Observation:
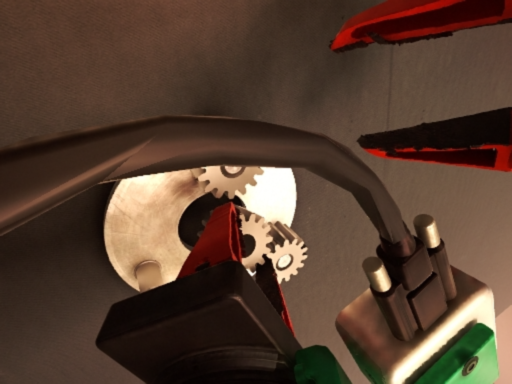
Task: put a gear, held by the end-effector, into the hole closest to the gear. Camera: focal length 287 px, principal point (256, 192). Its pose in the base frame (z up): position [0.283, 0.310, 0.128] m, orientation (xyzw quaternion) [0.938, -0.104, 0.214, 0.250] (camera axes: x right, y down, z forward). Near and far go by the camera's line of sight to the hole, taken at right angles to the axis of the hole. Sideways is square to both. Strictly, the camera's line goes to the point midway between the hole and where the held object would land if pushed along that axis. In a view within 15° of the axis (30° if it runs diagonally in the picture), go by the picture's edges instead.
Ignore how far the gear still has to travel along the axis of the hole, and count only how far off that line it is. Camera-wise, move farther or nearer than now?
Nearer
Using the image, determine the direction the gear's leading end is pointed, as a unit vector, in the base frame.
[-0.14, -0.21, -0.97]
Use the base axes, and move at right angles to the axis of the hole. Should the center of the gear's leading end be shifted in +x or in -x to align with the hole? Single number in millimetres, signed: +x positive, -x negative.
-4
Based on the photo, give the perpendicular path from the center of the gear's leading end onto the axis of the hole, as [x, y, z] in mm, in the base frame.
[-4.3, 3.9, 0.0]
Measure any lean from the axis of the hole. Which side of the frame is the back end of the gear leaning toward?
Right
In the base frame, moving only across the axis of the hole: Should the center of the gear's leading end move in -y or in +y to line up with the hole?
+y
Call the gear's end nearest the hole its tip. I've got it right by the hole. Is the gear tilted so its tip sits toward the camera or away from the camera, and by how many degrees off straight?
Tip away from the camera, 9°
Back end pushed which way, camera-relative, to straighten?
Away from the camera.
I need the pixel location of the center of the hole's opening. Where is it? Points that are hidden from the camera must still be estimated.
(214, 224)
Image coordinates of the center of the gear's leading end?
(226, 233)
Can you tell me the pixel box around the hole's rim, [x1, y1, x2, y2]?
[178, 191, 246, 253]
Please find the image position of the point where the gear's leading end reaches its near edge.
(209, 211)
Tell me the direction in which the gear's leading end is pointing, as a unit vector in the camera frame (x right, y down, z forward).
[-0.54, -0.19, 0.82]
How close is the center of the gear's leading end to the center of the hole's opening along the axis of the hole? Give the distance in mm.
10 mm
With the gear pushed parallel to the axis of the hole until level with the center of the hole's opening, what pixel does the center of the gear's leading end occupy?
(221, 226)
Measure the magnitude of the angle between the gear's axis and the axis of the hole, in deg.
15
